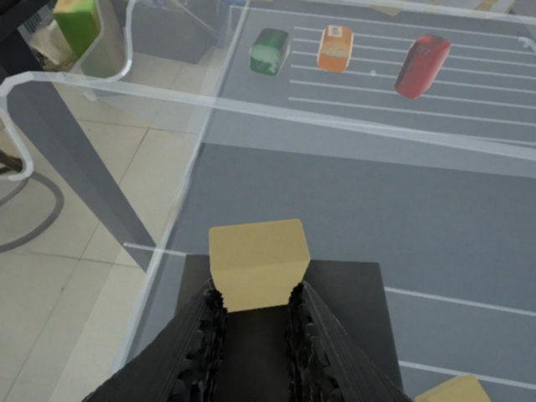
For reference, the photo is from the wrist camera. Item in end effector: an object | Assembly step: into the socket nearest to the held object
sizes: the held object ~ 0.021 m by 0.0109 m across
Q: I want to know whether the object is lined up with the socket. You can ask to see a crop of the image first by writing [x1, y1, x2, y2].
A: [190, 210, 350, 370]
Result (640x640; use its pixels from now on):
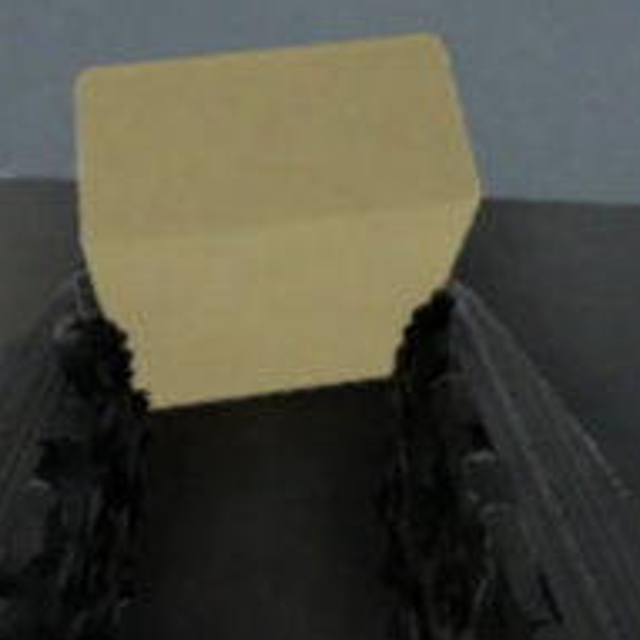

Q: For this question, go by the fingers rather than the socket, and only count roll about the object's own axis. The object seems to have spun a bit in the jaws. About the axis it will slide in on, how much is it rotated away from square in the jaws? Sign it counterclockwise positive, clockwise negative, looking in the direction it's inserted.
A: 11°

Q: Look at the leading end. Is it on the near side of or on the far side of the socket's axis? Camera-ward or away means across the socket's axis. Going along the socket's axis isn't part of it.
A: near side

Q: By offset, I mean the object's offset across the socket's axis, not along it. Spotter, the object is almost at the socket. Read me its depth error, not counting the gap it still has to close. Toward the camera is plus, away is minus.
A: +2.0 mm

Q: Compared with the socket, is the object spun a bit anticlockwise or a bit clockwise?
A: anticlockwise

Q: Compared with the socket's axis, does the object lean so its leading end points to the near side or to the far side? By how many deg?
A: near side, 1 deg

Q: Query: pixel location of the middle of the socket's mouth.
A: [271, 315]

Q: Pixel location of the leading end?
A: [261, 322]

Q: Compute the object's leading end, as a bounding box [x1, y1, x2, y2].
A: [118, 237, 411, 416]

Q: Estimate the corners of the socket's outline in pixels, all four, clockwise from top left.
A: [136, 232], [413, 244], [416, 405], [117, 393]

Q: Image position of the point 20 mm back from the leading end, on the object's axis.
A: [268, 218]

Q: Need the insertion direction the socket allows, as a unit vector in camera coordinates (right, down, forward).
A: [-0.04, 0.56, 0.83]

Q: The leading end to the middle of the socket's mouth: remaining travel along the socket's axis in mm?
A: 4.6 mm

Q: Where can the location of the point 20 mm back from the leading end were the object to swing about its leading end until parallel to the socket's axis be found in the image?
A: [263, 223]

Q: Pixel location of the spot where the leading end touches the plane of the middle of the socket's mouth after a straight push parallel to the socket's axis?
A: [261, 340]

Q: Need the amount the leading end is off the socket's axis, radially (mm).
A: 2.1 mm
